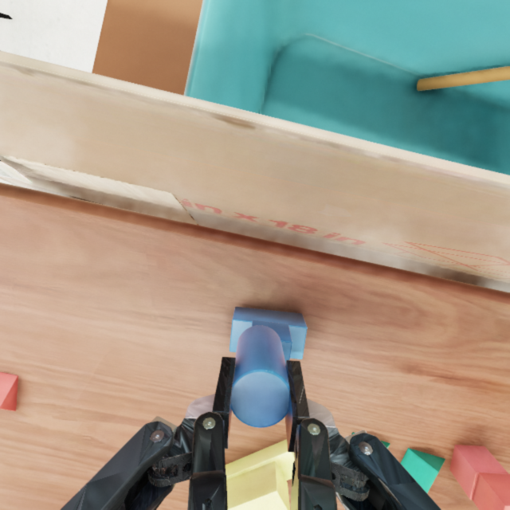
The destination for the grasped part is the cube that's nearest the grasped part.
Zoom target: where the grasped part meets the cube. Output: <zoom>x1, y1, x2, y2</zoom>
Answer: <zoom>120, 260, 340, 480</zoom>
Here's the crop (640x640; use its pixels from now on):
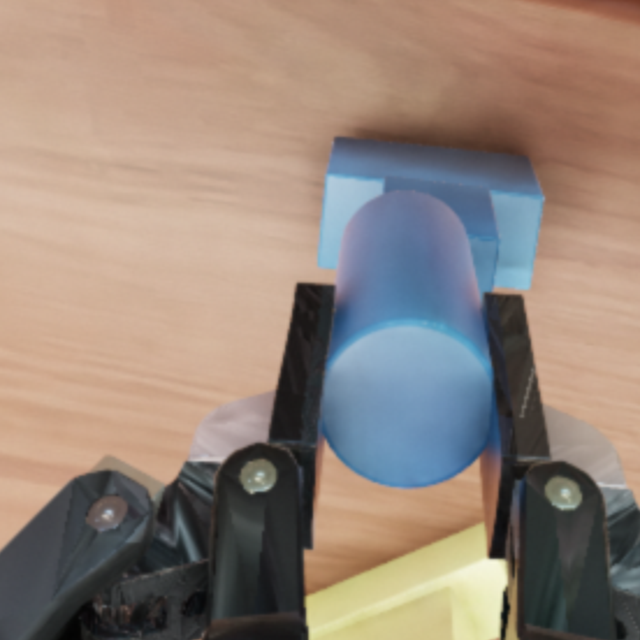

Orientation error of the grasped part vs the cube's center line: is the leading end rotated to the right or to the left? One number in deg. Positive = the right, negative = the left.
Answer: -0.7

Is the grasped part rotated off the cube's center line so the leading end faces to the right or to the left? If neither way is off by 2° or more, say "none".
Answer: none

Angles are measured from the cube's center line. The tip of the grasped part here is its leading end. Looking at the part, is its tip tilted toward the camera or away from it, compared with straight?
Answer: away

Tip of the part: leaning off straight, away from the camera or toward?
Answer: Away

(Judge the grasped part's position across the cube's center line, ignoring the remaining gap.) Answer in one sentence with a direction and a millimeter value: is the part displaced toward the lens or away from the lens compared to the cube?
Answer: It is displaced 13.1 mm toward the lens.

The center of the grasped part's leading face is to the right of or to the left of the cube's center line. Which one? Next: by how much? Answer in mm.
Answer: left, 6.4 mm
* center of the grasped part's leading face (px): (404, 251)
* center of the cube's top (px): (433, 289)
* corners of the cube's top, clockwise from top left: (380, 224), (502, 238), (484, 351), (365, 337)
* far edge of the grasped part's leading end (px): (407, 312)
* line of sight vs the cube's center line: 30.9°
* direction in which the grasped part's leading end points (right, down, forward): [0.01, -0.11, 0.99]
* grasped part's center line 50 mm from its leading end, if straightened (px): (405, 393)
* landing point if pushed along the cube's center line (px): (404, 239)
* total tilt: 5.2°
